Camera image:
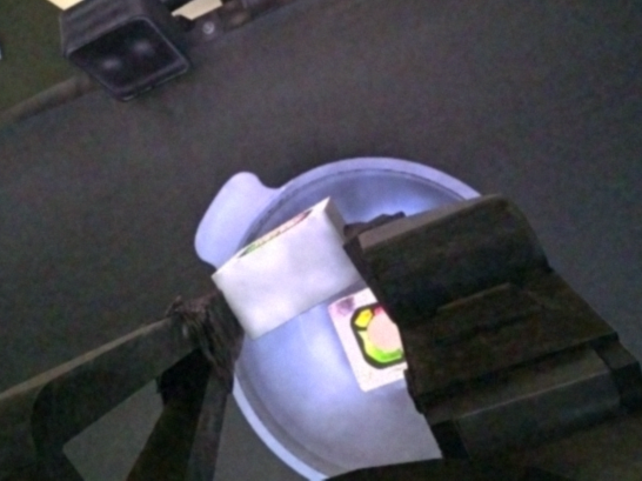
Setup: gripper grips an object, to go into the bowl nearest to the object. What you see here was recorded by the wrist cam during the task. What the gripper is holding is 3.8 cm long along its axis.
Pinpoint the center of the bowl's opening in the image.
(368,324)

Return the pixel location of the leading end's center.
(301,249)

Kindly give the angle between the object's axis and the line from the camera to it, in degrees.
13

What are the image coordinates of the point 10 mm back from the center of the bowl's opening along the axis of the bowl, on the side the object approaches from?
(365,329)

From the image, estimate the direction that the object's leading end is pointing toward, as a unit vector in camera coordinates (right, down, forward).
[0.13, -0.10, 0.99]

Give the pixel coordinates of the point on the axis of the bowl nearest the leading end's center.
(364,330)

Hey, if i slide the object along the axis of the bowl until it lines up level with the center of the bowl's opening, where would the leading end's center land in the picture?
(309,249)

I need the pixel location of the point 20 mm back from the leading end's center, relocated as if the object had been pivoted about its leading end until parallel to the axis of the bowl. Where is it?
(284,250)

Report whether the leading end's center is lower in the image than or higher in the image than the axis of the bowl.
higher

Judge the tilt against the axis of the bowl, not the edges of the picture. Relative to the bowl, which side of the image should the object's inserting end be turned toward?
Right

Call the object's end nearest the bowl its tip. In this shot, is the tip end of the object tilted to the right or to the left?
It's tilted to the left.

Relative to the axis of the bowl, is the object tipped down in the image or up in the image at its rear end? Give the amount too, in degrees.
11° down

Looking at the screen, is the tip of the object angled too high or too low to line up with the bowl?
Too high

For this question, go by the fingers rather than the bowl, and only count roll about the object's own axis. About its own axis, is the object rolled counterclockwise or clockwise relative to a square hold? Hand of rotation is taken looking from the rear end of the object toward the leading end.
counterclockwise
